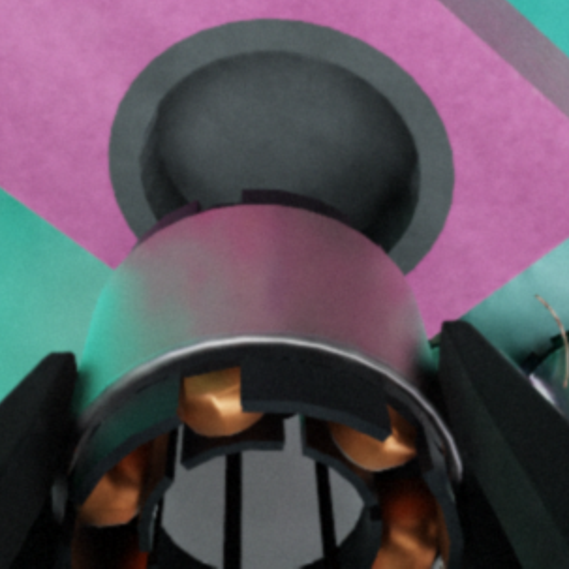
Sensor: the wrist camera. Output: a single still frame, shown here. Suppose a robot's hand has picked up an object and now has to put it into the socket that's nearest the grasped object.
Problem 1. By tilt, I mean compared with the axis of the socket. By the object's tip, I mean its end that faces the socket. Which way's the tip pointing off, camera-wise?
Away from the camera.

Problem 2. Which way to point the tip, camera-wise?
Toward the camera.

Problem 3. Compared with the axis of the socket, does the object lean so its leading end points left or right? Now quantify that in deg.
left, 7°

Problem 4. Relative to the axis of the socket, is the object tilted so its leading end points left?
yes

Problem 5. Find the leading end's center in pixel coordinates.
(256, 317)

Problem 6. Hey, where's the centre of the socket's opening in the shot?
(278, 178)

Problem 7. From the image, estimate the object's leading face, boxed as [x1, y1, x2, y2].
[110, 189, 401, 431]

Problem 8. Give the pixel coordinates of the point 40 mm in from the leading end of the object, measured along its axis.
(260, 554)

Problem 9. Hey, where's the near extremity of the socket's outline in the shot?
(302, 53)

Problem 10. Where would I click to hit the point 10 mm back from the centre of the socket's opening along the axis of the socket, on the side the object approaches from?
(271, 211)

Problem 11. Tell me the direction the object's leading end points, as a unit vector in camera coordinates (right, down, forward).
[-0.02, -0.38, 0.93]

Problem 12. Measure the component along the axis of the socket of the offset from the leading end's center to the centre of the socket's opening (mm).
34.9 mm

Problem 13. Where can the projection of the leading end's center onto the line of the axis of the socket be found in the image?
(251, 314)

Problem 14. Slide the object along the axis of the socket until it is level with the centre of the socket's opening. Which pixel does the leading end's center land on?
(282, 180)
